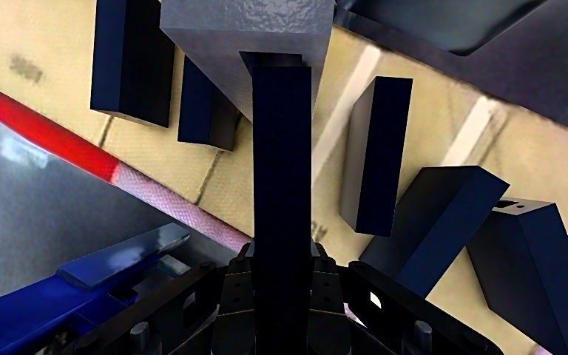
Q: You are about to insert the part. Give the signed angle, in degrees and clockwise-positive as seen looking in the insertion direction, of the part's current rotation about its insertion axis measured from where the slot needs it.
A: +6°

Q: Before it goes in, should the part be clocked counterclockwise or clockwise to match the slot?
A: counterclockwise

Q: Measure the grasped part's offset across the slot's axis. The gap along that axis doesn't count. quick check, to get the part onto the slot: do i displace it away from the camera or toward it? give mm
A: toward the camera, 3 mm

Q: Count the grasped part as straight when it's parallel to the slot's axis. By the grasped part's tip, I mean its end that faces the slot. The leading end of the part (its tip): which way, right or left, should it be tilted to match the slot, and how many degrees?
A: Right, 7°

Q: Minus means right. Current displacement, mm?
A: -3 mm

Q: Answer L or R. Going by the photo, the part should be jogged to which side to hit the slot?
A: L

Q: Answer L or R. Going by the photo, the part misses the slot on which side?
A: R
